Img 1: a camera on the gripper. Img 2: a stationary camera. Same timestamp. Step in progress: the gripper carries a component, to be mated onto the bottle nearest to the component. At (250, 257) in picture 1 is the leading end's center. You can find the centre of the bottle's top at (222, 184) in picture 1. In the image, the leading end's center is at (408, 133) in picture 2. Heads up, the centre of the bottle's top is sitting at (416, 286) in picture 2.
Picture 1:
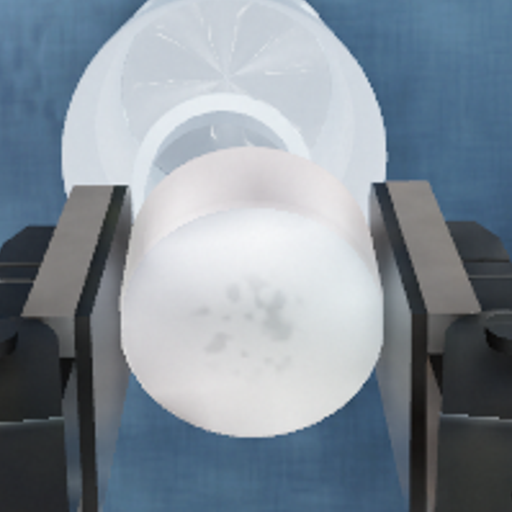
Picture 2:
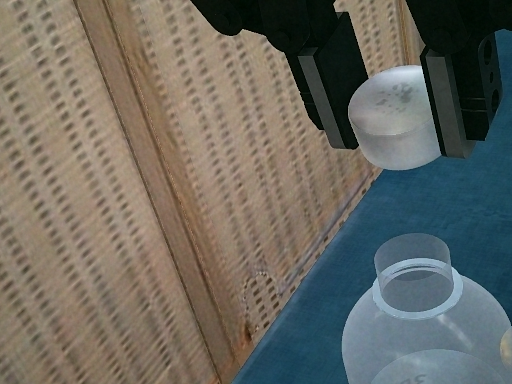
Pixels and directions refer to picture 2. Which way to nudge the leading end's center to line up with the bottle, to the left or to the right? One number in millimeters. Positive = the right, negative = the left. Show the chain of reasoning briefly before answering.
Leading end at (408, 133), bottle at (416, 286)
Gap along the axis ≈ 59.9 mm
Pushed straight on, it lands at (430, 281)
Its miss has a component of 14.9 px to the right
Scale that way ≈ 2.95 px/mm
Offset = 14.9 / 2.95 = 5.1 mm
Answer: -5.1

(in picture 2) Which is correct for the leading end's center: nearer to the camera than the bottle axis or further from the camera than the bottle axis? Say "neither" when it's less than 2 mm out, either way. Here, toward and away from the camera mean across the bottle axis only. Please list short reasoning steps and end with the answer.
Leading end at (408, 133), bottle at (416, 286)
Gap along the axis ≈ 59.9 mm
Pushed straight on, it lands at (430, 281)
Its miss has a component of 2.9 px further from the camera
Scale that way ≈ 1.92 px/mm
Offset = 2.9 / 1.92 = 1.5 mm
Answer: neither

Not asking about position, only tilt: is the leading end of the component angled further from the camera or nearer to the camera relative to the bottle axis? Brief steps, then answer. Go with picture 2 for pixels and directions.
If it were straight, the component would be seen about 60° from end-on
It's seen about 47° from end-on
Its rear end leans 60 - 47 = 13° nearer to the camera, so its leading end points further from the camera
Answer: further

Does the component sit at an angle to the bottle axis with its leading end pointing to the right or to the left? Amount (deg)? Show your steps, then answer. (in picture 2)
Leading end at (408, 133)
10 mm back along its center line: (400, 110)
If it were straight, that would be at (403, 105)
The difference has a component of 4.2 px to the left
At about 3.44 px/mm, that's 4.2 / 3.44 = 1.2 mm
Its rear end leans asin(1.2 / 10) = 7° that way, so its leading end points to the right
Answer: 7° right

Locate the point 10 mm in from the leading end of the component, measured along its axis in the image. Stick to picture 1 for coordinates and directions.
(251, 302)

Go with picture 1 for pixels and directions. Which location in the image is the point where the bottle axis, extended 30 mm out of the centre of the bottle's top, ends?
(221, 227)

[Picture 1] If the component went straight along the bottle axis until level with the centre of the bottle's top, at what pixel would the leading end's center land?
(245, 163)

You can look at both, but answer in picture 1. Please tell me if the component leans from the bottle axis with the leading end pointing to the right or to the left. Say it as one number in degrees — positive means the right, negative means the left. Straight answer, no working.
0
